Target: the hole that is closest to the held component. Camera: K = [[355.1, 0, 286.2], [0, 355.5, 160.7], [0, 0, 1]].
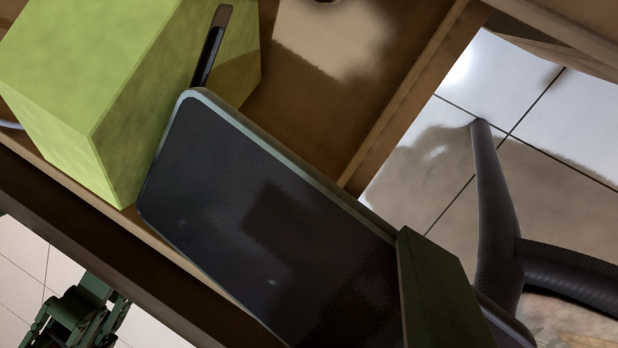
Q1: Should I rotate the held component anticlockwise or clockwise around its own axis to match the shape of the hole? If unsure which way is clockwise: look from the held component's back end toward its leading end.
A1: anticlockwise
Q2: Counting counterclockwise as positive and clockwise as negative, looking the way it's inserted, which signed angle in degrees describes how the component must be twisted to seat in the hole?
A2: 2°
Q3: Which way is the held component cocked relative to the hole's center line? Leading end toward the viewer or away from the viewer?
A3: away
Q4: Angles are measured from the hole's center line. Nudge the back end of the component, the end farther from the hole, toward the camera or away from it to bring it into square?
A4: Away from it
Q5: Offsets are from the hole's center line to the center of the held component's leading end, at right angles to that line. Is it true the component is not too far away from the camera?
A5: Yes
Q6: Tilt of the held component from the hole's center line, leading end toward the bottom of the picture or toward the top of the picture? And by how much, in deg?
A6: up, 5°
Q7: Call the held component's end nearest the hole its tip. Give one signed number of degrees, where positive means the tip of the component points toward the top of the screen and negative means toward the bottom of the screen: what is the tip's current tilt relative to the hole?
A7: 5
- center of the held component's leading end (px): (161, 149)
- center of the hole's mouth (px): (191, 103)
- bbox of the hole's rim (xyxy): [161, 26, 225, 170]
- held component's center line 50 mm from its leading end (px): (241, 214)
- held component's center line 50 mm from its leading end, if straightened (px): (248, 206)
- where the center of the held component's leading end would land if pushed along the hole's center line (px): (157, 147)
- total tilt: 6°
